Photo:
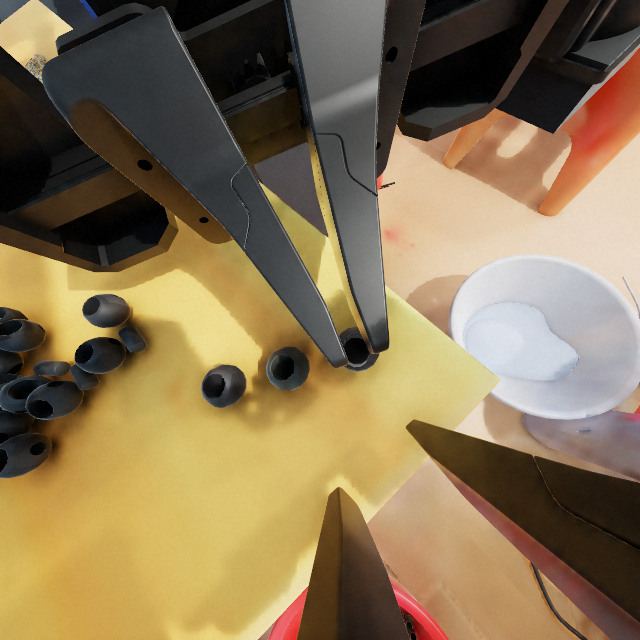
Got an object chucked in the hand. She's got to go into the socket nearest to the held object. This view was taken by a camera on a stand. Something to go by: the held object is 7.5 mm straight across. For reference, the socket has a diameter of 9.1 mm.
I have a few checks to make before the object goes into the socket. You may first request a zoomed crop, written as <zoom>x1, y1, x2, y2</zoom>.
<zoom>310, 300, 410, 400</zoom>
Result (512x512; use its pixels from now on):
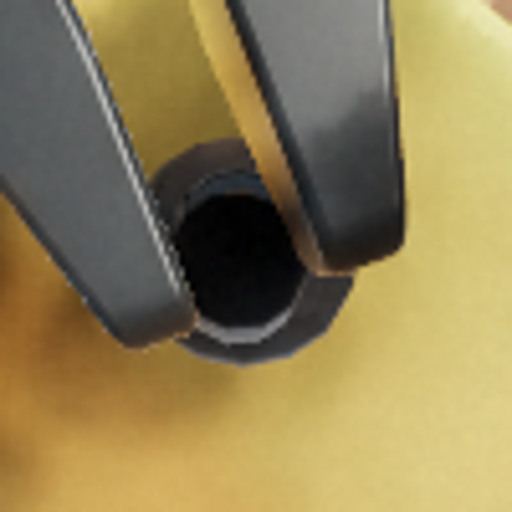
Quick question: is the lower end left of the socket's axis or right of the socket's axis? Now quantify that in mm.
left, 0.4 mm
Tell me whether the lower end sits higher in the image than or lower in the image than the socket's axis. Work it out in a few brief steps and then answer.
Lower end at (235, 283), socket at (239, 237)
Gap along the axis ≈ 8.2 mm
Pushed straight in, it lands at (236, 294)
Its miss has a component of 57.3 px down in the image
Scale that way ≈ 13.92 px/mm
Offset = 57.3 / 13.92 = 4.1 mm
Answer: lower
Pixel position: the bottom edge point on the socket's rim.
(242, 301)
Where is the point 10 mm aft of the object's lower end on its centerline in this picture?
(236, 264)
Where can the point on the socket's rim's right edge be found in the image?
(304, 235)
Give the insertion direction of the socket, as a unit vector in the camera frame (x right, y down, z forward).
[0.16, 0.25, 0.96]
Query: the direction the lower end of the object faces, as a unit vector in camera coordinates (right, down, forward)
[0.15, 0.26, 0.95]
